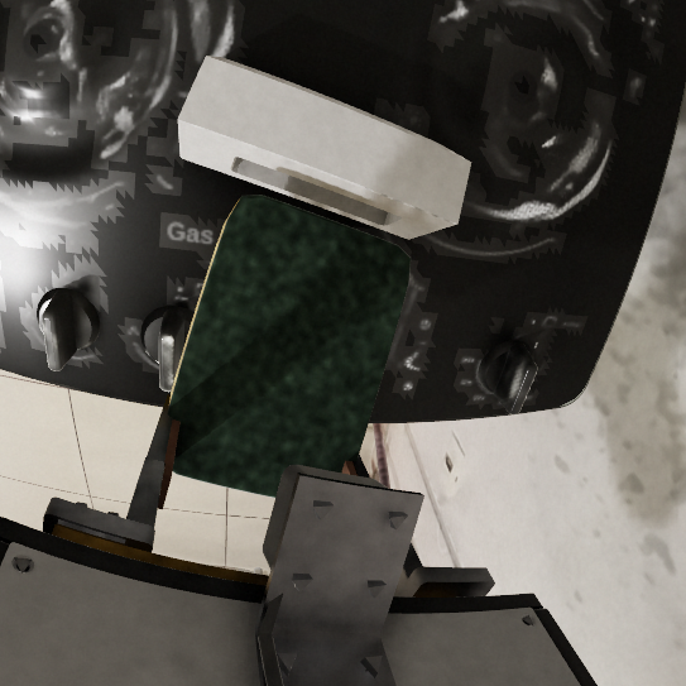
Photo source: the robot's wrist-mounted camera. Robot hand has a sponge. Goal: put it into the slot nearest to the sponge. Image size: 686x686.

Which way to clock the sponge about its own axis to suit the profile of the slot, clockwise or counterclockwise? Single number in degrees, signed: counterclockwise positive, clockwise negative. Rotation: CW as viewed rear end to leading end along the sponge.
1.4

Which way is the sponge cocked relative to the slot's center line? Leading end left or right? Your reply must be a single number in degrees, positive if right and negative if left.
0.4

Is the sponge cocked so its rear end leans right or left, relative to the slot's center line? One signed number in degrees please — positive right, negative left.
-0.4

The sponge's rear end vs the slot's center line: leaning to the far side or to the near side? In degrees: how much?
0.6° to the far side

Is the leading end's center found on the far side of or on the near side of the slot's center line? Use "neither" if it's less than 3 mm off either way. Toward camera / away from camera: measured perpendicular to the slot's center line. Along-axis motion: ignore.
near side
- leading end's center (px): (326, 222)
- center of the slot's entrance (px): (315, 193)
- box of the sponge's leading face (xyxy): [249, 191, 398, 249]
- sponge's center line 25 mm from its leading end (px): (307, 282)
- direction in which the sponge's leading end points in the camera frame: [0.28, -0.94, 0.17]
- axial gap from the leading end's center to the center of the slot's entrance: 14.9 mm
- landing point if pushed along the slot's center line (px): (336, 188)
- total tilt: 0.7°
